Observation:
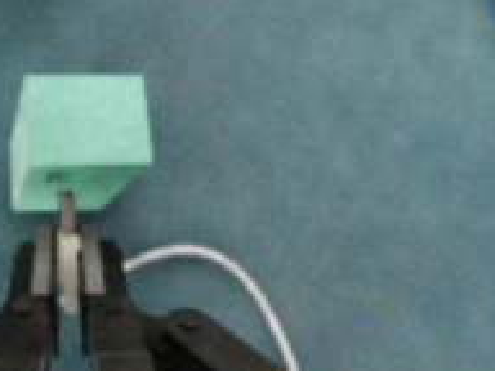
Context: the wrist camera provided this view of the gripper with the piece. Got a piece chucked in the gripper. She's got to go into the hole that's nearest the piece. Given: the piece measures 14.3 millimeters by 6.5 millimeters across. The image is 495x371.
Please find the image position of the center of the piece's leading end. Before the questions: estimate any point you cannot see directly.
(66, 193)
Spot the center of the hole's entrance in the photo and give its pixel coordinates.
(59, 176)
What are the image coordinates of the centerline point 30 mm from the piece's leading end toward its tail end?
(70, 289)
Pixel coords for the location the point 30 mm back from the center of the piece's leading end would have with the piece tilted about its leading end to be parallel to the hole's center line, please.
(72, 294)
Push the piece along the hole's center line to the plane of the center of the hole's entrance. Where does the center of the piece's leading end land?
(64, 174)
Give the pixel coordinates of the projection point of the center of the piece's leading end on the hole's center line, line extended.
(60, 195)
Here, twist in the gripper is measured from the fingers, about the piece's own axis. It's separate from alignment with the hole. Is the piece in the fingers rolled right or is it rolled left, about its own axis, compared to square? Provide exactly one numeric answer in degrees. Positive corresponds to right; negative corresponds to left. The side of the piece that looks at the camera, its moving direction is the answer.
6
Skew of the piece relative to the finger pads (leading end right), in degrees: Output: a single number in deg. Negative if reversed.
0
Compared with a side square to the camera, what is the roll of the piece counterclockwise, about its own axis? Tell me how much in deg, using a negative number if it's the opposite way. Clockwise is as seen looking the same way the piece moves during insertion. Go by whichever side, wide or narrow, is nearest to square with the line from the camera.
-5
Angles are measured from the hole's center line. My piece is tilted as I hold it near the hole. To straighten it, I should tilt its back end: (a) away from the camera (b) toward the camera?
b
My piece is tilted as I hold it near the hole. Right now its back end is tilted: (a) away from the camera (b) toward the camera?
a
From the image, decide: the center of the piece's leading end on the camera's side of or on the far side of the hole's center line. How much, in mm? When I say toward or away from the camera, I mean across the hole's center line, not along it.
Hard to tell from this view: probably between 5 mm to the camera's side and 10 mm to the far side. A closer look or another angle would help.
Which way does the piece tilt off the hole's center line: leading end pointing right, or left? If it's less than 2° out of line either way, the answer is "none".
none
